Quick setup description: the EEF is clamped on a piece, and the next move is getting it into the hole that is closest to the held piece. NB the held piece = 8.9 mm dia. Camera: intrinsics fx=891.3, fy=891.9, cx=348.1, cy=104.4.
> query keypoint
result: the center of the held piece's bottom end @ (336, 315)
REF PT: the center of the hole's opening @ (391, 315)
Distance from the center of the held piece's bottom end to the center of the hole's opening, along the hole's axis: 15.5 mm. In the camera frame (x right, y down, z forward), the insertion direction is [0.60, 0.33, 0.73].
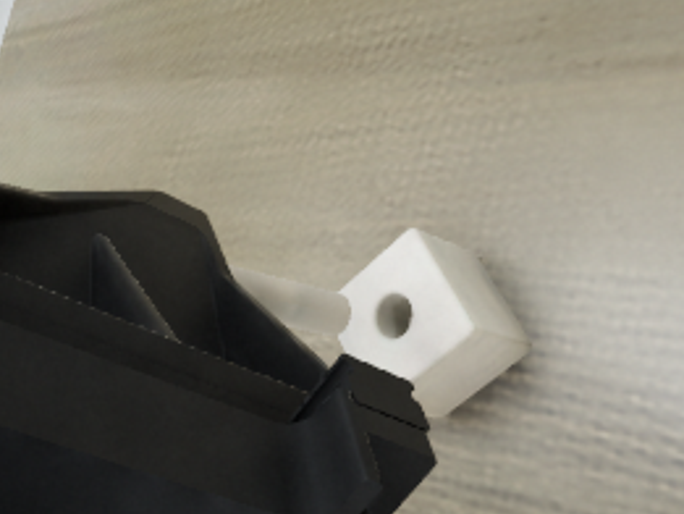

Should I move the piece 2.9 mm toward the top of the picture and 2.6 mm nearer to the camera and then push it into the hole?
Not yet. Tilt the piece's rear end 8 degrees nearer to the camera, pivoting on its leading end. Then make that move, and slide it straight in.

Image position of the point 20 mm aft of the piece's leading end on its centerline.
(264, 297)

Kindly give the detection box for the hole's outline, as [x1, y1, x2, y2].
[373, 291, 411, 339]

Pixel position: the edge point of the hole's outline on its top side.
(397, 292)

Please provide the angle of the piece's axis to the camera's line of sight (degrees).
47 degrees

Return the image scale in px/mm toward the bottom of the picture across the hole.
4.6

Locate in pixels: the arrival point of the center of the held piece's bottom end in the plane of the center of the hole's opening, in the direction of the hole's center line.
(379, 325)
